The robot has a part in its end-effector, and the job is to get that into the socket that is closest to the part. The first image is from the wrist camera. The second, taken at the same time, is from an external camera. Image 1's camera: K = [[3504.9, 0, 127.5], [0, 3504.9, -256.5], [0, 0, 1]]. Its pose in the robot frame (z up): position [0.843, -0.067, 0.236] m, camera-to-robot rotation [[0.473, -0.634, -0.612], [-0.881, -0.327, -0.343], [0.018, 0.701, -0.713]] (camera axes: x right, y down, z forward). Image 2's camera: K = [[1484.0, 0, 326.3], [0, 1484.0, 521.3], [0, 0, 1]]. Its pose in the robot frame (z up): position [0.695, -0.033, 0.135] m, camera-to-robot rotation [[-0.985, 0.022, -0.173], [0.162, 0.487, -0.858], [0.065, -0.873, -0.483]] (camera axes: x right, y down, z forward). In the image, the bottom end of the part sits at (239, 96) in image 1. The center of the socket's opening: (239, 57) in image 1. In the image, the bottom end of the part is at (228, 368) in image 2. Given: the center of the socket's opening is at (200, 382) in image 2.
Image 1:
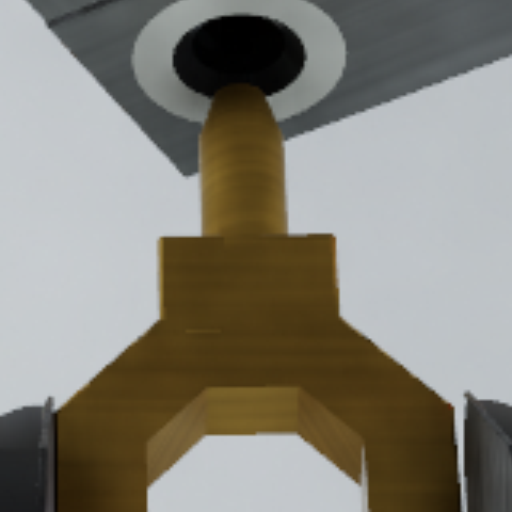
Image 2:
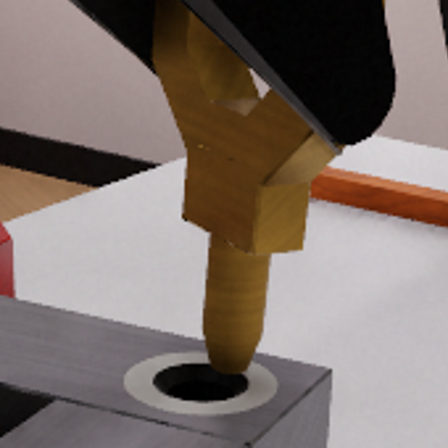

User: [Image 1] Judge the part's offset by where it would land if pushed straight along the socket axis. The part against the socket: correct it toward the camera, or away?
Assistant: toward the camera
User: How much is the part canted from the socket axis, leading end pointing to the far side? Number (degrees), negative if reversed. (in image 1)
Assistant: -4
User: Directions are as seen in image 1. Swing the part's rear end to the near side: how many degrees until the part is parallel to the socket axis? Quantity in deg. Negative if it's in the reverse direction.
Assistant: +4
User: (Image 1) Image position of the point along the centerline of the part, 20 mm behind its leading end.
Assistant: (249, 339)
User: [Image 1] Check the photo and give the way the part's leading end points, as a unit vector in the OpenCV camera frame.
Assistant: [-0.01, -0.75, 0.67]
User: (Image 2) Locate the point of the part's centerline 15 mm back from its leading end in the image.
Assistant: (242, 219)
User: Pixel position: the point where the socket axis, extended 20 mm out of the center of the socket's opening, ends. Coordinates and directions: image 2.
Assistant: (206, 180)
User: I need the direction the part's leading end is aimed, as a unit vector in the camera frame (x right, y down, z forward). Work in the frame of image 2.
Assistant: [-0.12, 0.88, 0.45]
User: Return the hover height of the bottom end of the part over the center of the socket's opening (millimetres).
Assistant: 0.8
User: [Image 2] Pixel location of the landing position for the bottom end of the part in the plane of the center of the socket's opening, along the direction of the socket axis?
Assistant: (228, 375)
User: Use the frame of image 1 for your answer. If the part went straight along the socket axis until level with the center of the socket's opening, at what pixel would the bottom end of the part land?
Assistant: (238, 88)
